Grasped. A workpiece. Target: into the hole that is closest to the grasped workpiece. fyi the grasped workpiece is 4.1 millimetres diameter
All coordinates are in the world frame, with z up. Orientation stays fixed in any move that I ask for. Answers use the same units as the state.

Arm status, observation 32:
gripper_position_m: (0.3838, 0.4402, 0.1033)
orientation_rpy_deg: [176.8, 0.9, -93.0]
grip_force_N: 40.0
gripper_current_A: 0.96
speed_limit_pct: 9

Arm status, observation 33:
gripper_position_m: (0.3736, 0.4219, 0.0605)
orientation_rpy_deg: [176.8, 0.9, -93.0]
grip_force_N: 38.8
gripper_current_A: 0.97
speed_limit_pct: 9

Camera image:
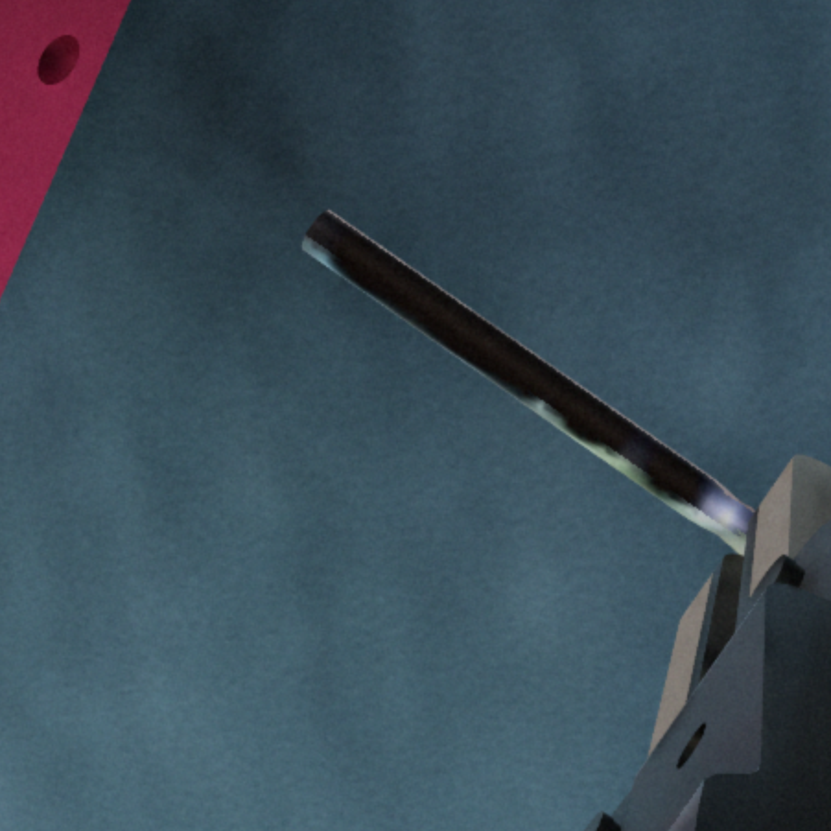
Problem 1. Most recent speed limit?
9%

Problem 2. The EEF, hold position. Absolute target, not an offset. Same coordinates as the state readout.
(0.3736, 0.4219, 0.0605)

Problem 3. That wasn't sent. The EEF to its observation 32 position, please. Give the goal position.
(0.3838, 0.4402, 0.1033)
